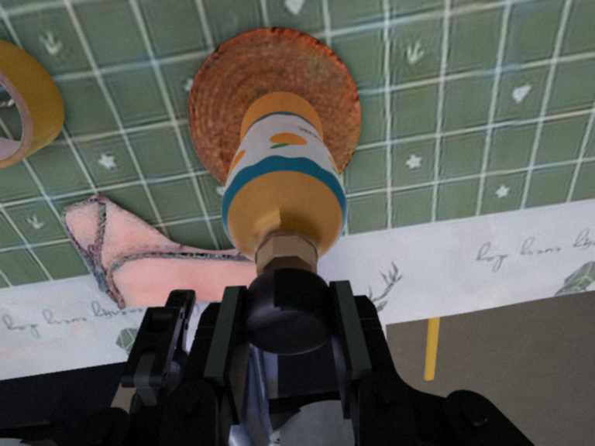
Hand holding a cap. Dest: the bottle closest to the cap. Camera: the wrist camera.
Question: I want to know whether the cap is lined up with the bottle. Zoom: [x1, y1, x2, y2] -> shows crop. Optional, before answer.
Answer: [220, 220, 350, 350]
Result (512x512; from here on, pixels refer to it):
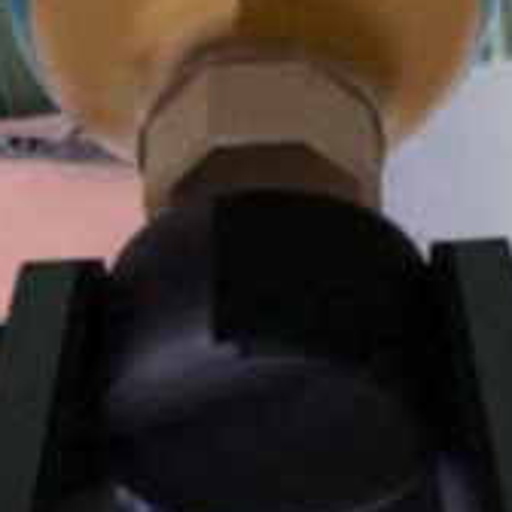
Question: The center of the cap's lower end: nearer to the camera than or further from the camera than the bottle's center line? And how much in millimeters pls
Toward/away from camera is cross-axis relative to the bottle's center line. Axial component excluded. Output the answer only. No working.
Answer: 0 mm
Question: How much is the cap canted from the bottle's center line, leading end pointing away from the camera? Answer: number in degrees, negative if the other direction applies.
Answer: -10
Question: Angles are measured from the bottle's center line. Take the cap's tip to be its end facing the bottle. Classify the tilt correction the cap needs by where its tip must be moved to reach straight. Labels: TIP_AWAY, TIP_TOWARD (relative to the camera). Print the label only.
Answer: TIP_AWAY
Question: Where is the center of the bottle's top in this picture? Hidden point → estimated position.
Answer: (263, 227)
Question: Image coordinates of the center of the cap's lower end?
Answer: (268, 281)
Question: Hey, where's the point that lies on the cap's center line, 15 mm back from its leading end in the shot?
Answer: (272, 425)
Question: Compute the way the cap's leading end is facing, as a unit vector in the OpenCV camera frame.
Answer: [-0.04, -0.66, 0.75]
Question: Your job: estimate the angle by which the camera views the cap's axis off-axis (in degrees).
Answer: 53 degrees
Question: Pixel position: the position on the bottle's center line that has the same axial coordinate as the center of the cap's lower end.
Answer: (265, 283)
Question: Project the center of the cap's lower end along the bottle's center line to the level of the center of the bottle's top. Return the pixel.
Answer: (266, 225)
